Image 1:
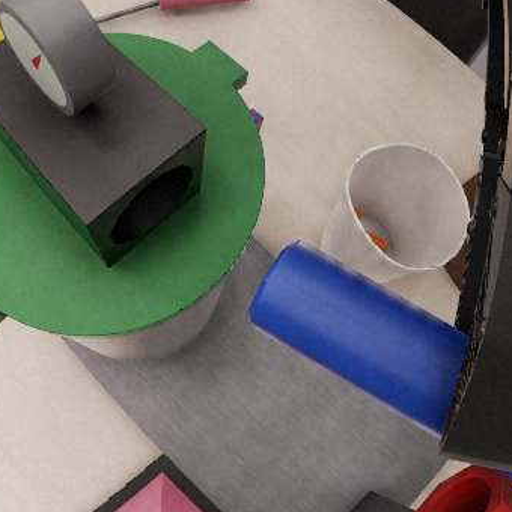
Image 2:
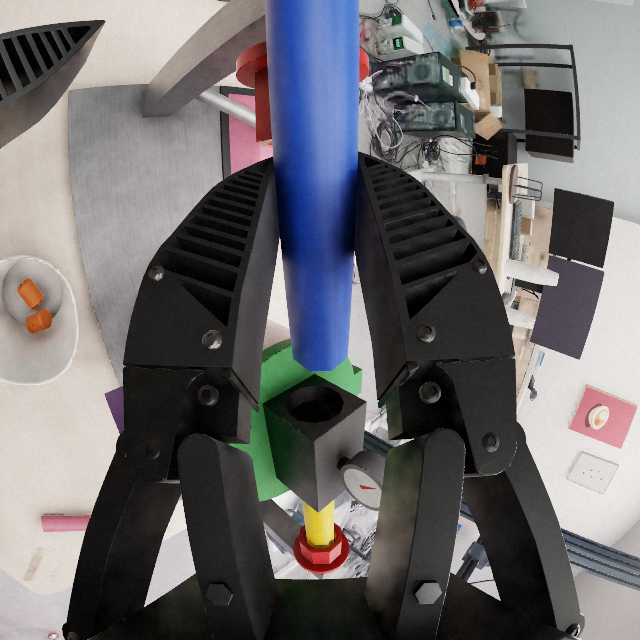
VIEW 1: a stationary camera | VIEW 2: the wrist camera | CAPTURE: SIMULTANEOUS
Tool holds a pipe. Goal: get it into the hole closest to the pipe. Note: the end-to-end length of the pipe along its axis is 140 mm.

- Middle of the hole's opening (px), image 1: (152, 205)
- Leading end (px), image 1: (271, 280)
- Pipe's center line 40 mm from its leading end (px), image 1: (416, 366)
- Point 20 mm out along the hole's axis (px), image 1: (203, 257)
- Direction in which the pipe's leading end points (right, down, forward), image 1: [-0.81, -0.47, 0.36]
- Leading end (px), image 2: (320, 352)
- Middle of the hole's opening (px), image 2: (314, 403)
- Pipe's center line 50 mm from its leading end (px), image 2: (317, 242)
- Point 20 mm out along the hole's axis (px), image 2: (313, 370)
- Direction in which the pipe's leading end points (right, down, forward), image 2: [0.02, 0.75, 0.66]
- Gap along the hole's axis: 37.1 mm
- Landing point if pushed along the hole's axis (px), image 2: (321, 418)
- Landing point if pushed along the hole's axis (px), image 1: (166, 175)
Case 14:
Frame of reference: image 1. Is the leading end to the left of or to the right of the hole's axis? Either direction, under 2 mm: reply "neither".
Right
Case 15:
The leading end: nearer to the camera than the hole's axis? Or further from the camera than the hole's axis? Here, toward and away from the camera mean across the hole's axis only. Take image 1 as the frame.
Nearer
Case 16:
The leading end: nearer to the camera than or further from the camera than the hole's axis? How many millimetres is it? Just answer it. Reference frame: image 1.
Nearer, 8.9 mm
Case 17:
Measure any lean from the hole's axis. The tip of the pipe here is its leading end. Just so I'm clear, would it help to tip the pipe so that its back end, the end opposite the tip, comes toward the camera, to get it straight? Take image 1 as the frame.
No
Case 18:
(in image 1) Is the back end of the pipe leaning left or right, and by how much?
Right, 14°
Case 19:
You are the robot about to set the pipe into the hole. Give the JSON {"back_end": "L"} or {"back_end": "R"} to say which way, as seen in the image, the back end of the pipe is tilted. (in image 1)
{"back_end": "R"}
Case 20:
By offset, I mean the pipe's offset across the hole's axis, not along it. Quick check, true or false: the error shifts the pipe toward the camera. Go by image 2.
True
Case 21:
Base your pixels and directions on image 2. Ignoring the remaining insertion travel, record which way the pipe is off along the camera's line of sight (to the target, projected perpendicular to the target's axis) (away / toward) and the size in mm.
Toward, 11.6 mm
